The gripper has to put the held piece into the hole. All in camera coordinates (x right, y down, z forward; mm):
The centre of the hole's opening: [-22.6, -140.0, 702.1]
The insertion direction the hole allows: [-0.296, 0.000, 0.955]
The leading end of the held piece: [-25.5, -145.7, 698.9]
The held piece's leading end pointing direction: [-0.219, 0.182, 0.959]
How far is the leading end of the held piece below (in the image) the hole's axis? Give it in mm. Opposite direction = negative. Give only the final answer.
-5.7

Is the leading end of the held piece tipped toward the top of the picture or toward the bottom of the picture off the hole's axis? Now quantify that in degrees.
Down, 11°

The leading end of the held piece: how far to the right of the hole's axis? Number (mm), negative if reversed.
-3.7

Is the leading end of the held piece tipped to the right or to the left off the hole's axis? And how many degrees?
Right, 4°
